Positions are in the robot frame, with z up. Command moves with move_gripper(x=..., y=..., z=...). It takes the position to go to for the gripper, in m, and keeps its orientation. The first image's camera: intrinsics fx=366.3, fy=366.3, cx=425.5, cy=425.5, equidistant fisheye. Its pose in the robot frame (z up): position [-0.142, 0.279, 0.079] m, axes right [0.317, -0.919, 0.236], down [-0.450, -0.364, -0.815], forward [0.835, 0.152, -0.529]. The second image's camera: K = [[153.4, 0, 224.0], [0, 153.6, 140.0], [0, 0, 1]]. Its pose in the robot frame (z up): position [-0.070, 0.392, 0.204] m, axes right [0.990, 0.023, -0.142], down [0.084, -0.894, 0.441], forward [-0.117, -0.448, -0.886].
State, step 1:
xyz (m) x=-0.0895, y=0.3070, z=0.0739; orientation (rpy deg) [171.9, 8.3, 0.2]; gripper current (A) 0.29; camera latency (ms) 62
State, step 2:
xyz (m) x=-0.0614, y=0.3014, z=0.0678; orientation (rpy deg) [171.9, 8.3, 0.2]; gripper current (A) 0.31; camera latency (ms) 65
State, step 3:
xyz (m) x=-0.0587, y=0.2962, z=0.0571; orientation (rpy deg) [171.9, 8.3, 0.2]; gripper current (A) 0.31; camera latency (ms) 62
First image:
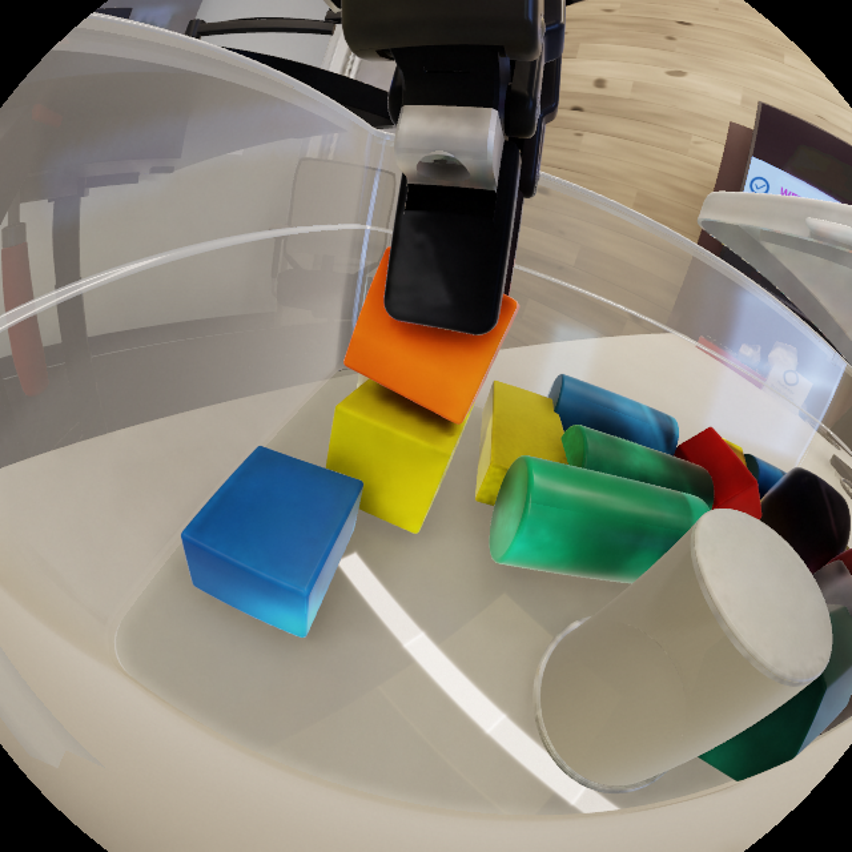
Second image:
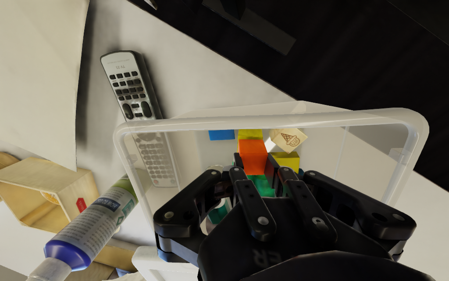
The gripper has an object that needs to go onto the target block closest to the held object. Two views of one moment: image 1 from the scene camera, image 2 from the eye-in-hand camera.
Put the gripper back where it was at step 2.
move_gripper(x=-0.0614, y=0.3014, z=0.0678)
